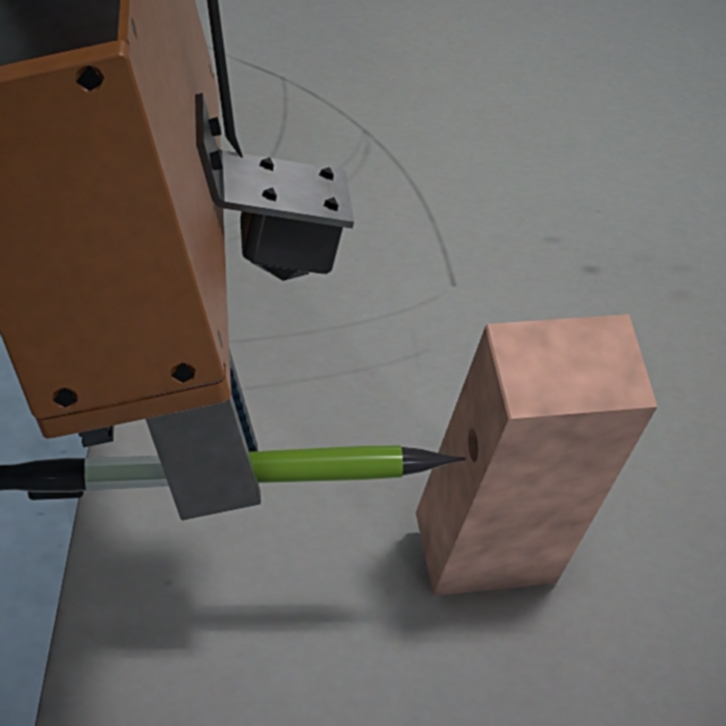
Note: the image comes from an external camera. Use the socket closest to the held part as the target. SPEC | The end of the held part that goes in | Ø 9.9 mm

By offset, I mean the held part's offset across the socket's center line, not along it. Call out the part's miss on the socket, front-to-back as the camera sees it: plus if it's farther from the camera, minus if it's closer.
-6.2 mm

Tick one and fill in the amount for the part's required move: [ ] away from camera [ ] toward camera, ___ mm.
Away from camera, 6.2 mm

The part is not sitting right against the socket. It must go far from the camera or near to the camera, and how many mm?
Far from the camera, by 6.2 mm.

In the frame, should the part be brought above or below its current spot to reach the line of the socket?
Above

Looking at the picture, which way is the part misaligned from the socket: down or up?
Down

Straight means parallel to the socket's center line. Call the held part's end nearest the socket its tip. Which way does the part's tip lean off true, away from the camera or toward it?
Toward

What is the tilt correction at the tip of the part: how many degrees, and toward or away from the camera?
7° away from the camera

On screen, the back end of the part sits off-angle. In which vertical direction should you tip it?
Down

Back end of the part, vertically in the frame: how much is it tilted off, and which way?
3°, up
